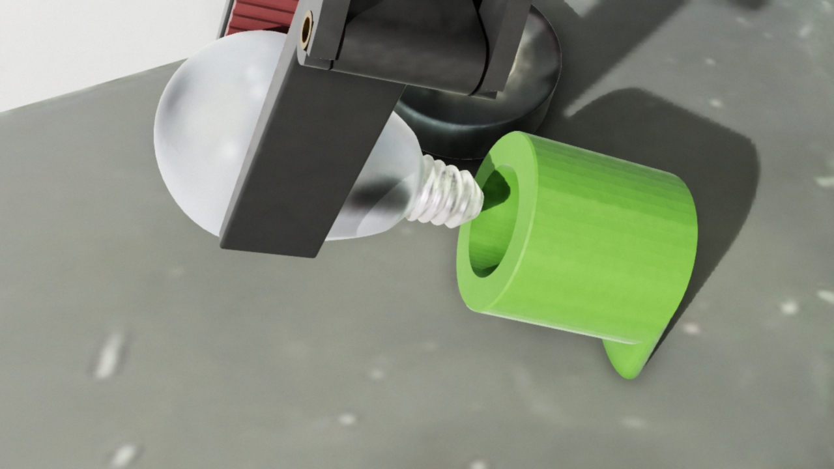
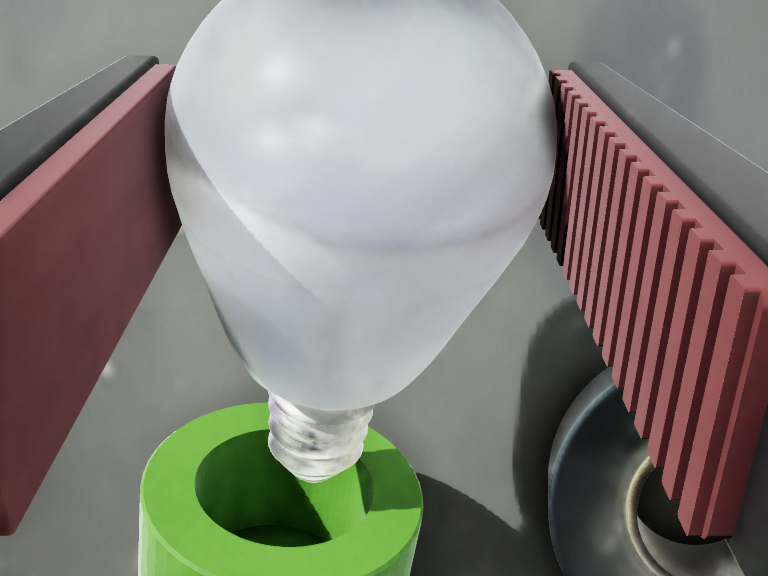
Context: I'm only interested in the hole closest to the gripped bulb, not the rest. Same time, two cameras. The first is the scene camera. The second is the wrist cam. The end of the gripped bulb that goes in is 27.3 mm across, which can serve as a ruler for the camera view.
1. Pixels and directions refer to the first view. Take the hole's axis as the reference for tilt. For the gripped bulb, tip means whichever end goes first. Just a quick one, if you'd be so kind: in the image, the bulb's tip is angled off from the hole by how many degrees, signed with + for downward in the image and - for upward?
+2.7°

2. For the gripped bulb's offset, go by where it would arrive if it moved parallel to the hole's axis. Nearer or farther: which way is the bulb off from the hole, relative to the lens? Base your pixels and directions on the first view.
Farther

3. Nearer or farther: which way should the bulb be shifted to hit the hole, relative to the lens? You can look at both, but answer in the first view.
Nearer

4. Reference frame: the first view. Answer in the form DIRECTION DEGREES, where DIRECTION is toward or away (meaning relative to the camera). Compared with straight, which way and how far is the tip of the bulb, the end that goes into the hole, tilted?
away 2.7

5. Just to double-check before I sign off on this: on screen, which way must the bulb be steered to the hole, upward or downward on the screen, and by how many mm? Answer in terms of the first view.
Downward, 3 mm

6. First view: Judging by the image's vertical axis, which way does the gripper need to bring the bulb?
Down
